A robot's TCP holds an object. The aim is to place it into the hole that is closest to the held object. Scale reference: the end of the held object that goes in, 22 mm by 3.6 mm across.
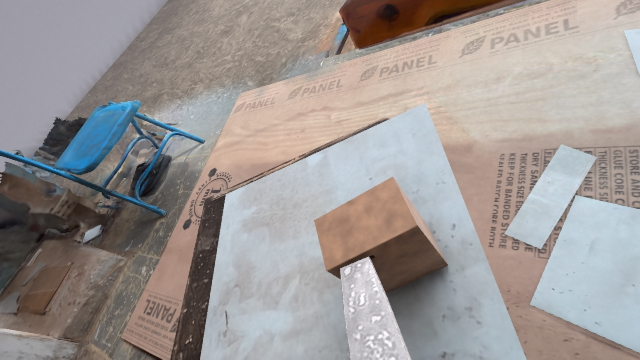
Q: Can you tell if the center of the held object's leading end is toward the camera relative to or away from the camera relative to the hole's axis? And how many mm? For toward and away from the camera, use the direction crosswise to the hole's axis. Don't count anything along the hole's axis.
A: toward, 7.1 mm
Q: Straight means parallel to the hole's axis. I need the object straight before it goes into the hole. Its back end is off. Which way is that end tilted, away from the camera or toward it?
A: Toward the camera.
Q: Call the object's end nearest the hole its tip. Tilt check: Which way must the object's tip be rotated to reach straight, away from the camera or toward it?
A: The tip must be rotated 21° toward the camera.
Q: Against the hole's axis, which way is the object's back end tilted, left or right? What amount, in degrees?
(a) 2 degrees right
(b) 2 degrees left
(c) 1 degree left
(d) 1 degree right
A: b
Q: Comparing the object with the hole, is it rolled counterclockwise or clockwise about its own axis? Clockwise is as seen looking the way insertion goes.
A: clockwise
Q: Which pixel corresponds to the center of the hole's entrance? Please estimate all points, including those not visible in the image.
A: [358, 263]
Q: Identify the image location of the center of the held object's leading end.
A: [355, 264]
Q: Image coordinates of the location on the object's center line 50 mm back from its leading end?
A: [374, 337]
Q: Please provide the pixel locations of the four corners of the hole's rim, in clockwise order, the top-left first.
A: [341, 270], [372, 254], [375, 257], [344, 272]
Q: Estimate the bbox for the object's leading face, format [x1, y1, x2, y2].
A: [339, 256, 371, 272]
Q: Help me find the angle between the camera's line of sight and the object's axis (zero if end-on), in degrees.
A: 42 degrees
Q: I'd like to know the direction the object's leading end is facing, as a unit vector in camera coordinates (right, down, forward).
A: [-0.08, -0.44, 0.89]
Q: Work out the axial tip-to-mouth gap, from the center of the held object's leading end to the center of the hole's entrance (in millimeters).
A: 3.3 mm
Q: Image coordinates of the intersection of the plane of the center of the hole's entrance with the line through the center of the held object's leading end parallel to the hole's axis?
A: [353, 259]
